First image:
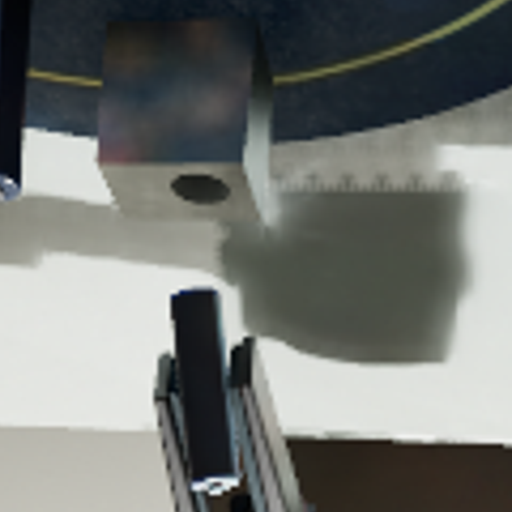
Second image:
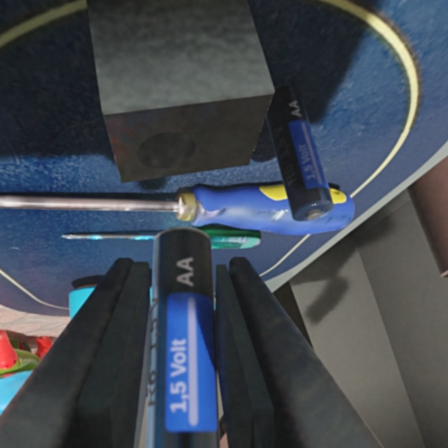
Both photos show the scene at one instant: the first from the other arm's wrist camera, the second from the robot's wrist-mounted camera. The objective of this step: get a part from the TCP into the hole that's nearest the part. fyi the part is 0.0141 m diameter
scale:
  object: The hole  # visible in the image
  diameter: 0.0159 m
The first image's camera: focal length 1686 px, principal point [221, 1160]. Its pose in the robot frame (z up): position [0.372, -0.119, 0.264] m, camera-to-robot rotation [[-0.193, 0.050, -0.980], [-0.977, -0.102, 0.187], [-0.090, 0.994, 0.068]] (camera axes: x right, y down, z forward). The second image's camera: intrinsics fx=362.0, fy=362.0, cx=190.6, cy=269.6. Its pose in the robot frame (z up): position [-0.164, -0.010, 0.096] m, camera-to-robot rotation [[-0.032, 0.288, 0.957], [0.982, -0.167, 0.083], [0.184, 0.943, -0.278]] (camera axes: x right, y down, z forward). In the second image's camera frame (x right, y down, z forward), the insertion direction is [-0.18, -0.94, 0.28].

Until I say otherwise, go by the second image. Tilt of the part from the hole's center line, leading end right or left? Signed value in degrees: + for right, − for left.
9
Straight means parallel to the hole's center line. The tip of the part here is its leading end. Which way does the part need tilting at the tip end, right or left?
Left
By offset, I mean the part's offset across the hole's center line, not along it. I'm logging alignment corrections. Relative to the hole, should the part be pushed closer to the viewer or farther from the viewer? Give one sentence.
It should be pushed farther from the viewer.
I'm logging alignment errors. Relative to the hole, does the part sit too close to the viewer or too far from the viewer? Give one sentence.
It sits too close to the viewer.
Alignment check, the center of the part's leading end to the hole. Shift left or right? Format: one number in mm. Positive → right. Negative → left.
0
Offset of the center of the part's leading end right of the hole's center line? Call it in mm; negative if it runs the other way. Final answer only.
0
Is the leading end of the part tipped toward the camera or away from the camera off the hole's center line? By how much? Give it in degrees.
Away, 10°
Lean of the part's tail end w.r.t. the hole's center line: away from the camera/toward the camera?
Toward
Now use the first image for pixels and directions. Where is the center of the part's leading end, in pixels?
[194, 293]
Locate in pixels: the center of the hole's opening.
[200, 189]
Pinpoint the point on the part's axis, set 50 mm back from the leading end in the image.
[215, 489]
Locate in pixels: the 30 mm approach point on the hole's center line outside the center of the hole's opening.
[190, 304]
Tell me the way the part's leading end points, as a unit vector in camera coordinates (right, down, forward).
[-0.11, -0.98, -0.19]
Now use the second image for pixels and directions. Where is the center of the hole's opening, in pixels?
[166, 151]
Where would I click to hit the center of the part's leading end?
[182, 240]
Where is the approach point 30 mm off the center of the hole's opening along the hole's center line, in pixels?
[187, 255]
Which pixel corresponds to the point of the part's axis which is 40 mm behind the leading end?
[183, 417]
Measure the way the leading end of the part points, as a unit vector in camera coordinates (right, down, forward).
[-0.01, -0.90, 0.43]
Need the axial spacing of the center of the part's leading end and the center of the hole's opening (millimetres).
26 mm
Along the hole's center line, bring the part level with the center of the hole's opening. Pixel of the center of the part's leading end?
[164, 148]
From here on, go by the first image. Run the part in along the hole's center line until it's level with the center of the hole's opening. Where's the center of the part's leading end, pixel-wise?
[203, 192]
